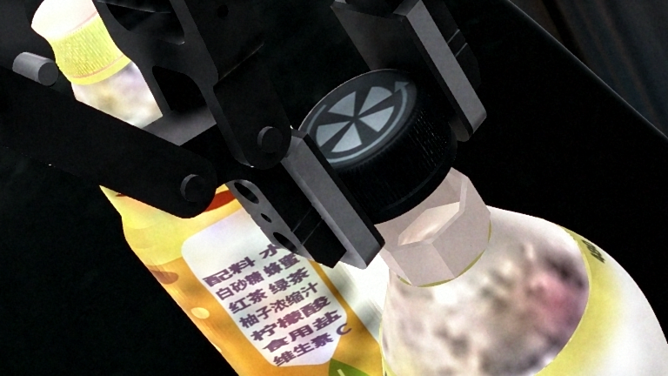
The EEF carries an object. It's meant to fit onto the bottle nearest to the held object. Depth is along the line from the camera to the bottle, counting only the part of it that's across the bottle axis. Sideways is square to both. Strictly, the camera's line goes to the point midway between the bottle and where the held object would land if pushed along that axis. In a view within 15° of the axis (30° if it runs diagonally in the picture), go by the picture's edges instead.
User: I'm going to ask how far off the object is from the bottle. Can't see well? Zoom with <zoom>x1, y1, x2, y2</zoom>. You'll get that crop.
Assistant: <zoom>310, 50, 530, 270</zoom>
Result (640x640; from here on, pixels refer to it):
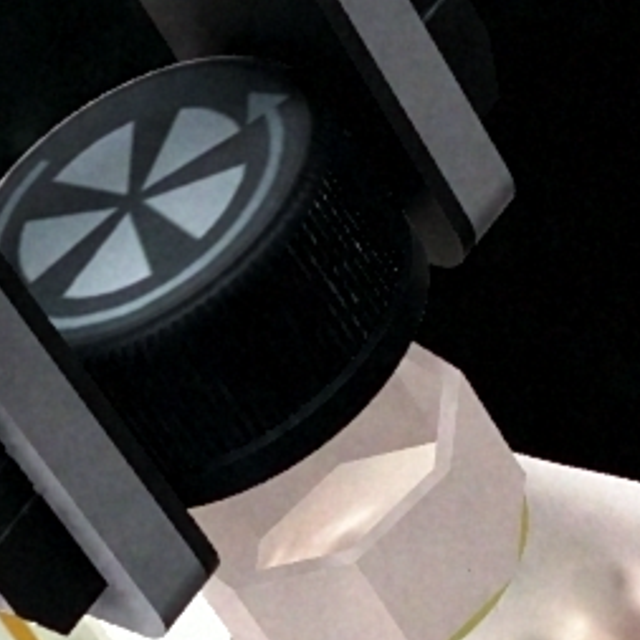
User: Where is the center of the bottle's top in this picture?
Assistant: x=308, y=454
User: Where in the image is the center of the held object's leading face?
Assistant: x=238, y=351
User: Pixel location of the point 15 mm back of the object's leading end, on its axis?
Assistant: x=140, y=212
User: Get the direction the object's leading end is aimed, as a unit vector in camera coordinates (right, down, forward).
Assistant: [0.49, 0.66, 0.56]
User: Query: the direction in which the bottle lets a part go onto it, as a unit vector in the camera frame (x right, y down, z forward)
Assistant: [0.45, 0.64, 0.62]
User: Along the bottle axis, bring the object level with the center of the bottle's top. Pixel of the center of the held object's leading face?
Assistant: x=307, y=455
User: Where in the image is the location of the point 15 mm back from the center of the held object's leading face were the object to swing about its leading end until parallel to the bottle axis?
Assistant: x=149, y=215
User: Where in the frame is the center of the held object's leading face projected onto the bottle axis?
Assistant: x=240, y=350
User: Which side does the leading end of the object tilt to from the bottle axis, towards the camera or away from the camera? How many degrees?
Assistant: Towards, 4°
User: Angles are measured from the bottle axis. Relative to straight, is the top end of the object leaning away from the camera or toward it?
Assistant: It leans 4 degrees away from the camera.
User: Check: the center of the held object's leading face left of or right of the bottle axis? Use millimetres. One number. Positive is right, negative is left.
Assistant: -0.1
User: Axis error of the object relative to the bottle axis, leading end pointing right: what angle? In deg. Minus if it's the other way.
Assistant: 2
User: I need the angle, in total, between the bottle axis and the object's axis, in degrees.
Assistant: 4°
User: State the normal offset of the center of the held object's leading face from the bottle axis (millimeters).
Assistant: 0.1 mm
